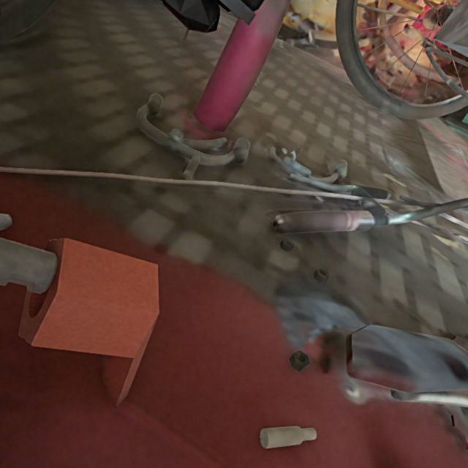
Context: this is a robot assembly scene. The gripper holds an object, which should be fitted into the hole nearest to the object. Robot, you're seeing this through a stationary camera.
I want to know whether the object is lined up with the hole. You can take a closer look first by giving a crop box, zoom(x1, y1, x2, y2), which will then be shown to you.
zoom(0, 190, 140, 330)
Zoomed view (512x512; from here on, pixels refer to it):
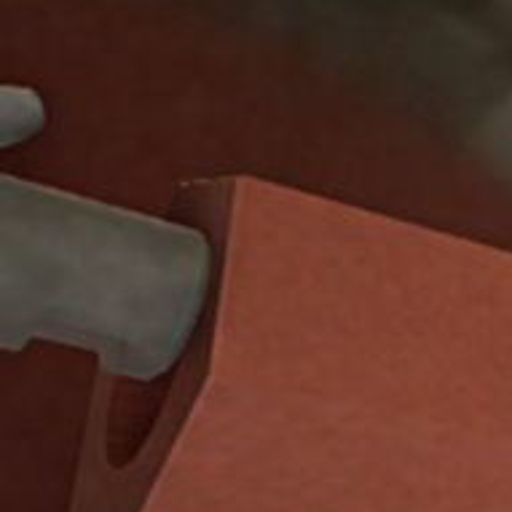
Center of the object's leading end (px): [180, 306]
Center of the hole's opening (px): [149, 358]
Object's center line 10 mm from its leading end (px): [81, 281]
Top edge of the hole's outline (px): [183, 250]
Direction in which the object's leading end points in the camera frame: [0.73, 0.32, 0.60]
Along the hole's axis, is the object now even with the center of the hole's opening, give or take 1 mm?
Yes
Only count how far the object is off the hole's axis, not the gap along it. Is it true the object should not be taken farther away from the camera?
No
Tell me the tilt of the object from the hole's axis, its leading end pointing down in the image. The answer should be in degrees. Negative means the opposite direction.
+1
